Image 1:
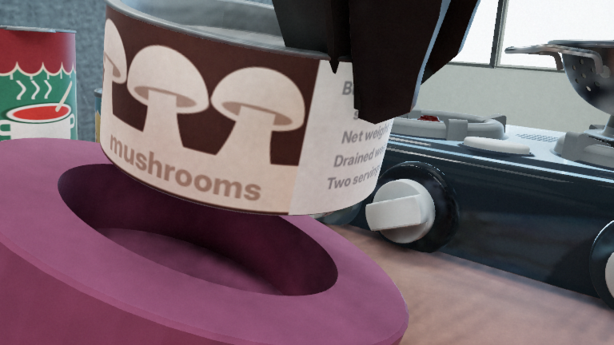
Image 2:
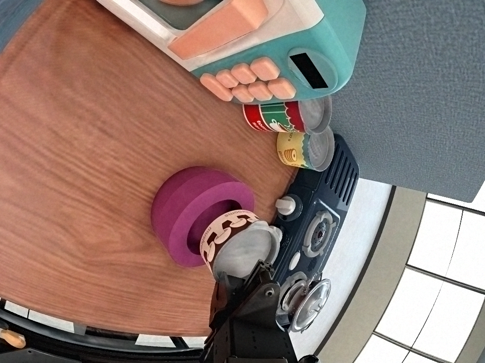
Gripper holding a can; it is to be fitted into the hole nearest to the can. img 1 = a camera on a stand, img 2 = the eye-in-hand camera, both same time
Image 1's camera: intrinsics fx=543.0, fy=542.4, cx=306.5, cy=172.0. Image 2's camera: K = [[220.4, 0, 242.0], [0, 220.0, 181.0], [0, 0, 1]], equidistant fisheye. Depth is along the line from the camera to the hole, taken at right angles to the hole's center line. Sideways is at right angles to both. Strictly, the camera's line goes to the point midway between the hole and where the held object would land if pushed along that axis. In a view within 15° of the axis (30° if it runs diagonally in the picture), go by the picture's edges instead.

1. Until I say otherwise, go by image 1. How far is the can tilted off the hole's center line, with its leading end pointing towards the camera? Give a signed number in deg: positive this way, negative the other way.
-12
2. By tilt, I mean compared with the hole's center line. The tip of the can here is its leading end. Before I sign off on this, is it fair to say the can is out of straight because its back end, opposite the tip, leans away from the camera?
No
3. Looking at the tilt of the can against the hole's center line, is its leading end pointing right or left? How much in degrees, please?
Right, 12°
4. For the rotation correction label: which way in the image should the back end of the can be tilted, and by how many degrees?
Right, 12°
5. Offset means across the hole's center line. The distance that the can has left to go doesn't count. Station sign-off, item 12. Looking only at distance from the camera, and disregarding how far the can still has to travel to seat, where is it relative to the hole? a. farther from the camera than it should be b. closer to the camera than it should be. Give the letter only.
a
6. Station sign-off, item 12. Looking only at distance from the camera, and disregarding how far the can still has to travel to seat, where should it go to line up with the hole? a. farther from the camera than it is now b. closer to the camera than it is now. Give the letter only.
b
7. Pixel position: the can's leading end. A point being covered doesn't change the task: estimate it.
(244, 152)
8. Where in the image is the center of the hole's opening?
(207, 220)
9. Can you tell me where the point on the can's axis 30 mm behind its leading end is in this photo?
(263, 27)
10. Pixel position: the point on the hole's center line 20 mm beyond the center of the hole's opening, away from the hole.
(236, 144)
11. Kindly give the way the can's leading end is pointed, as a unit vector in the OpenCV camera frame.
[-0.18, 0.91, 0.37]
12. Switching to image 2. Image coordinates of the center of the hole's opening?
(216, 229)
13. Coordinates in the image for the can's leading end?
(231, 239)
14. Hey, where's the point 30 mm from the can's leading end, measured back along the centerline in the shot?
(247, 258)
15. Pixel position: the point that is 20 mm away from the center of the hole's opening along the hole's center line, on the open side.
(229, 241)
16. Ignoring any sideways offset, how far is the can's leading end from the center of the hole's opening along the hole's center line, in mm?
18.1 mm
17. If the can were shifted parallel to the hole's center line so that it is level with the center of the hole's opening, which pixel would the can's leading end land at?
(220, 228)
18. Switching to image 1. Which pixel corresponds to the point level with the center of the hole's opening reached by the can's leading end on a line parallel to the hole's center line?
(217, 218)
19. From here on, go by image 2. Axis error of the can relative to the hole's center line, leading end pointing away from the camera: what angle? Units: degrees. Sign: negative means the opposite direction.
16
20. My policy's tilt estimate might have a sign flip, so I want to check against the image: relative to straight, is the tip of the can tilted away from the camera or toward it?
The tip is tilted away from the camera.
